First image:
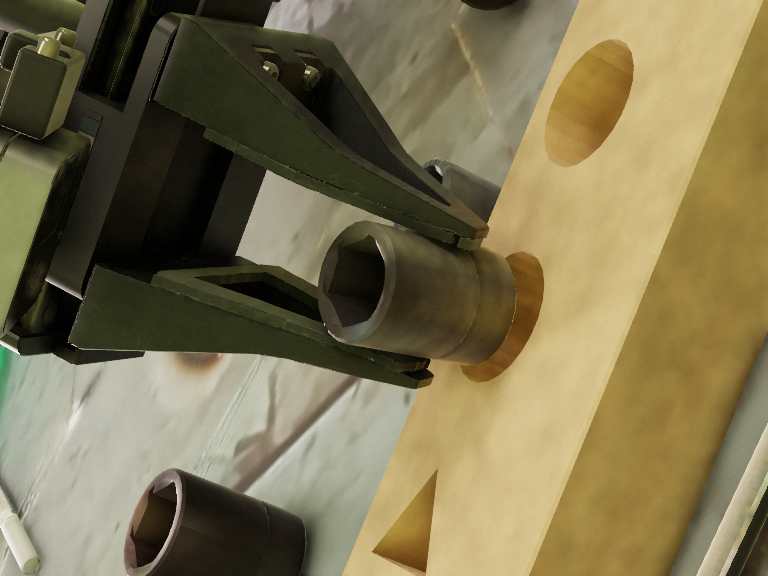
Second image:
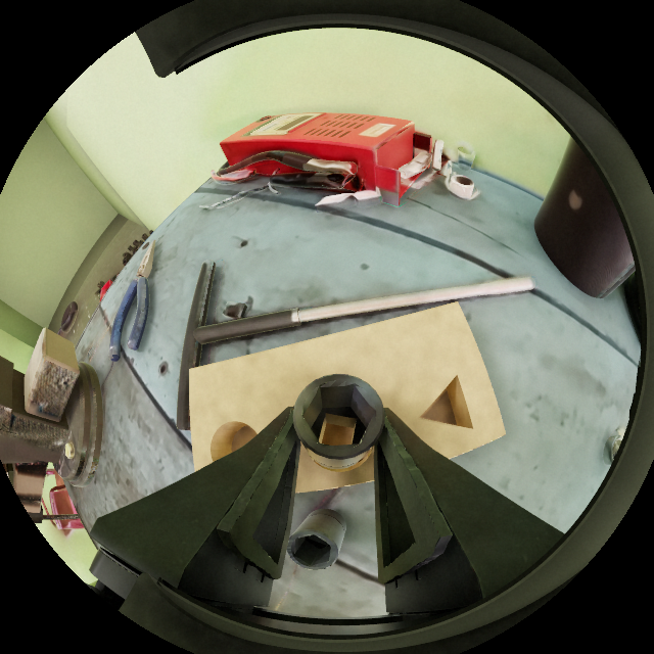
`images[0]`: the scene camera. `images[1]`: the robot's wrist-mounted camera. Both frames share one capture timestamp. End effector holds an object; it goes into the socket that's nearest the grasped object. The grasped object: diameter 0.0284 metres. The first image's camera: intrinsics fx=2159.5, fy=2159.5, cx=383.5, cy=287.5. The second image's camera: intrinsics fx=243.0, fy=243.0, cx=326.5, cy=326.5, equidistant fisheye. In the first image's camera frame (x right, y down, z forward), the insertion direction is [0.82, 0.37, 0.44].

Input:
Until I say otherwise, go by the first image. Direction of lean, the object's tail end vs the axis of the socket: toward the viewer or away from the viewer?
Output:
toward
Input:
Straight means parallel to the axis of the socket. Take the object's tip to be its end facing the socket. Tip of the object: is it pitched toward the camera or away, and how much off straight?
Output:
Away, 12°
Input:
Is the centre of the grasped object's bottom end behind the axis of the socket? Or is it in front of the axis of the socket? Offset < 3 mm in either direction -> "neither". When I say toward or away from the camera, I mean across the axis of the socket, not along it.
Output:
neither
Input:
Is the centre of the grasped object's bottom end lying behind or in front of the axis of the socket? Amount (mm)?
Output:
0.3 mm behind
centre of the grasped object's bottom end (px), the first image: (478, 306)
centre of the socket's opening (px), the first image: (500, 316)
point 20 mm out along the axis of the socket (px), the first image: (432, 285)
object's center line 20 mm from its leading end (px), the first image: (414, 293)
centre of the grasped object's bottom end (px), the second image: (337, 438)
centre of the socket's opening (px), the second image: (338, 437)
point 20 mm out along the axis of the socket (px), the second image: (332, 438)
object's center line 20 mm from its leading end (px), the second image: (338, 427)
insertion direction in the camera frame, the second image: [0.18, 0.42, 0.89]
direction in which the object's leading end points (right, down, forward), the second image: [0.02, 0.62, 0.79]
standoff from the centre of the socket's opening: 6.3 mm
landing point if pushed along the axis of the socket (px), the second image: (339, 438)
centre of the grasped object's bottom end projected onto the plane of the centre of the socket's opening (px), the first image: (499, 316)
